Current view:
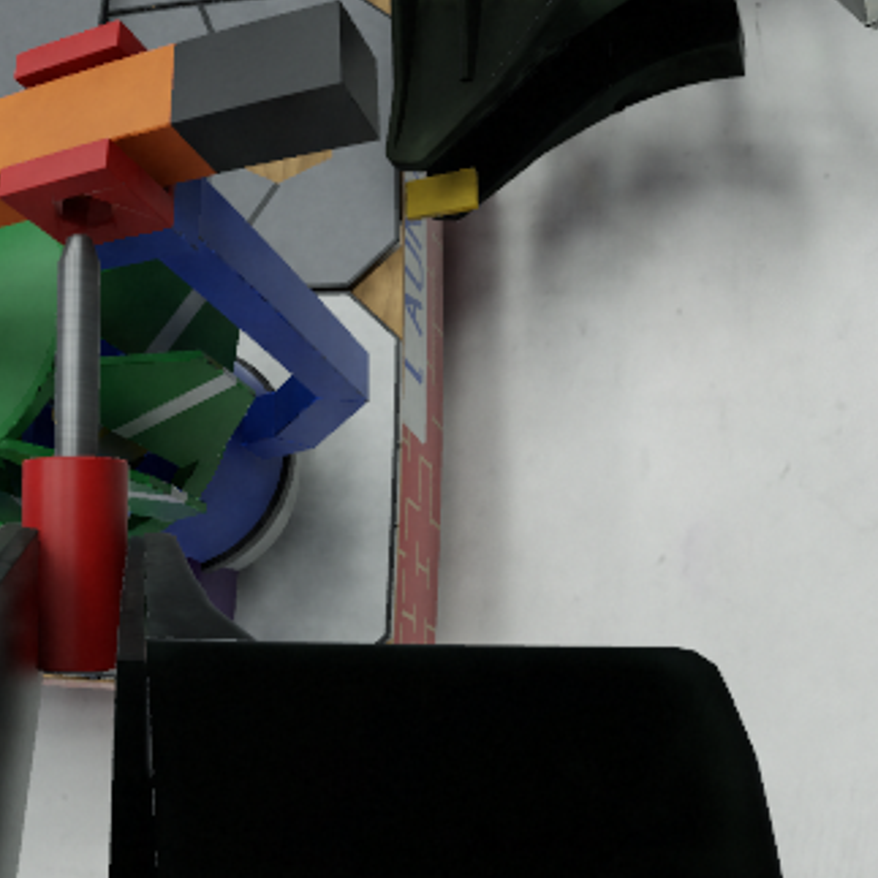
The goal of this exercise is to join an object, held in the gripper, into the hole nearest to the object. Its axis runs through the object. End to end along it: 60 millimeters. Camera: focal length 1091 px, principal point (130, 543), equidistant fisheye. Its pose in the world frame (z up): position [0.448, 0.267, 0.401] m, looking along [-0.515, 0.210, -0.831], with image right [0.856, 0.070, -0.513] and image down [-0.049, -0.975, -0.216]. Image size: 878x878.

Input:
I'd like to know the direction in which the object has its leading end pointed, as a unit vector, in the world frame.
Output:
[0.04, 0.98, 0.18]
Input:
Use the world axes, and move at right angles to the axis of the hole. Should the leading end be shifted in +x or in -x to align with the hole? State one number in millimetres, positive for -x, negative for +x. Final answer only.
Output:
-1.7
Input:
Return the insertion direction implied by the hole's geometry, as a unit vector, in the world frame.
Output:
[0.00, 1.00, 0.01]
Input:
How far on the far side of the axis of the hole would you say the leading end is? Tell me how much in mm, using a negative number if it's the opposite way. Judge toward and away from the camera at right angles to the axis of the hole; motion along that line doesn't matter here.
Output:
2.2
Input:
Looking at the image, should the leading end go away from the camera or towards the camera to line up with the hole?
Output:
Towards
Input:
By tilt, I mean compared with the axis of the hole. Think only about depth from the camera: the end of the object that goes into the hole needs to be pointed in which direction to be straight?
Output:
Away from the camera
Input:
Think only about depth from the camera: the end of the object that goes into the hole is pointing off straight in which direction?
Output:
Toward the camera
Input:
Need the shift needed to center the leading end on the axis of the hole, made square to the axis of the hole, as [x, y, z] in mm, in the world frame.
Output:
[1.7, 0.0, 1.6]
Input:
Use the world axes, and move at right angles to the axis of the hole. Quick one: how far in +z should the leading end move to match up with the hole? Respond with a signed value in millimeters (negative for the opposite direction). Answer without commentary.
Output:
1.6
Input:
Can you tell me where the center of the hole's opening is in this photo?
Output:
(85, 212)
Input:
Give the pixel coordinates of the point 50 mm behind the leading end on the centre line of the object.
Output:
(75, 594)
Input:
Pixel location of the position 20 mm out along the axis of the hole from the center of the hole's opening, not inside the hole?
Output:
(72, 342)
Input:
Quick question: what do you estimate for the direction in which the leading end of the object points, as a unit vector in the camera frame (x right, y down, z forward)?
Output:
[0.01, -1.00, 0.03]
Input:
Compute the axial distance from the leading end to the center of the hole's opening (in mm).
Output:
2.9 mm
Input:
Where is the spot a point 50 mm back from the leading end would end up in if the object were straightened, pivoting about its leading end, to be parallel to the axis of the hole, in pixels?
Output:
(48, 588)
